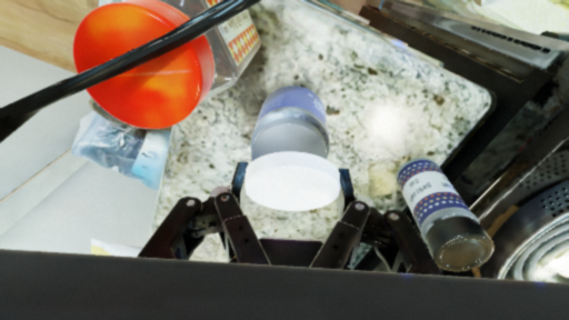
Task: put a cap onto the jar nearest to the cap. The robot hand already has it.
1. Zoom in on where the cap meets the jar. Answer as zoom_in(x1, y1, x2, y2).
zoom_in(220, 50, 410, 240)
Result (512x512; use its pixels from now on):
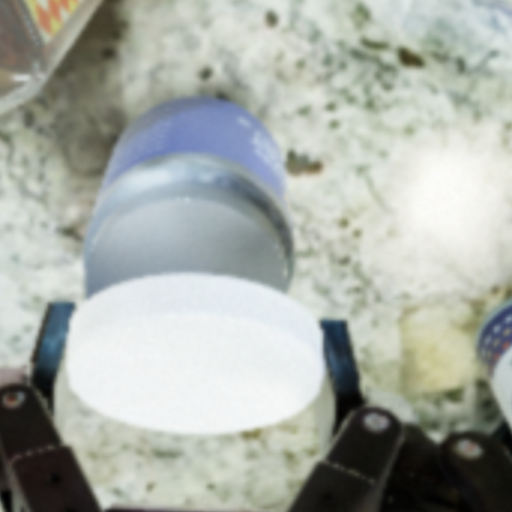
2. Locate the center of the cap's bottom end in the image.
[194, 344]
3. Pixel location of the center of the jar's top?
[185, 291]
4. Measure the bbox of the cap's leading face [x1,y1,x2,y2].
[69, 271, 322, 399]
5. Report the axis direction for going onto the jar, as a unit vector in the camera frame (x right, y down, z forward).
[0.05, -0.53, 0.84]
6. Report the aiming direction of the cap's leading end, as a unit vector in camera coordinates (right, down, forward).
[0.06, -0.84, 0.54]
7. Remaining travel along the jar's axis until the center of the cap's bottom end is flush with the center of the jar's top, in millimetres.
25.1 mm
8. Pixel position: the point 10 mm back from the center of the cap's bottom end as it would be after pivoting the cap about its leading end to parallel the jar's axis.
[193, 367]
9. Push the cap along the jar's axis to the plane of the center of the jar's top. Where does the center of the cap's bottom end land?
[197, 292]
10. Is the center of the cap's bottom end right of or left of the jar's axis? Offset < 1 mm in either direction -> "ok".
right
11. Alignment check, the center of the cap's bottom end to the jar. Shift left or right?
left
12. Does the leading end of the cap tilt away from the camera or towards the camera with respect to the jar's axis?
towards
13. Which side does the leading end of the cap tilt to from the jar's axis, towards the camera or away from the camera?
towards
